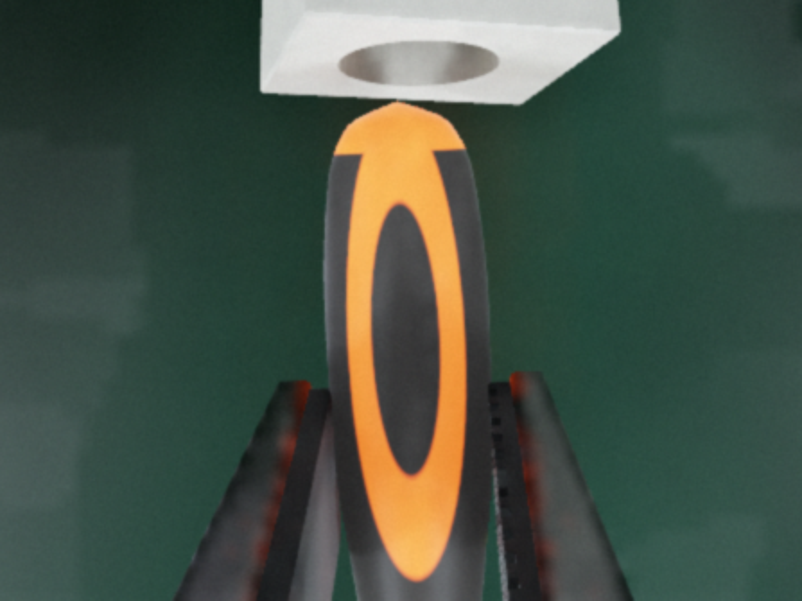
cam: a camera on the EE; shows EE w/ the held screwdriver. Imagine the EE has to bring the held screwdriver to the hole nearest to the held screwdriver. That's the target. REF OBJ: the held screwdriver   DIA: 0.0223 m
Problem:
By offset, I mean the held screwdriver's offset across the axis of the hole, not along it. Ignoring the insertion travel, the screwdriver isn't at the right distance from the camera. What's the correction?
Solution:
Move it farther from the camera.
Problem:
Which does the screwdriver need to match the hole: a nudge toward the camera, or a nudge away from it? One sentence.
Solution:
It needs a nudge away from the camera.
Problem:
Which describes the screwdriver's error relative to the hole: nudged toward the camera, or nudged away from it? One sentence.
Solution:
It's nudged toward the camera.
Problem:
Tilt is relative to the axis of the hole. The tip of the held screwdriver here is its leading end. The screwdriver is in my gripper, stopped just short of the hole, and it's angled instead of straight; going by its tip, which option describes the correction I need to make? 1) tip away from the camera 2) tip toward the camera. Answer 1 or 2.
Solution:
1
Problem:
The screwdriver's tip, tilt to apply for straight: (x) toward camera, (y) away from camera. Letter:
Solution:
y
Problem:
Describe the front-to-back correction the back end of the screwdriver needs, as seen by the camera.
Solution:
Leaning toward the camera
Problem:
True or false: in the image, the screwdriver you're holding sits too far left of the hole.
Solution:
True
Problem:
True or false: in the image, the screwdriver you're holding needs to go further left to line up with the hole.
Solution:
False
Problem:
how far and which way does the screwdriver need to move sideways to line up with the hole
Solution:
3 mm right
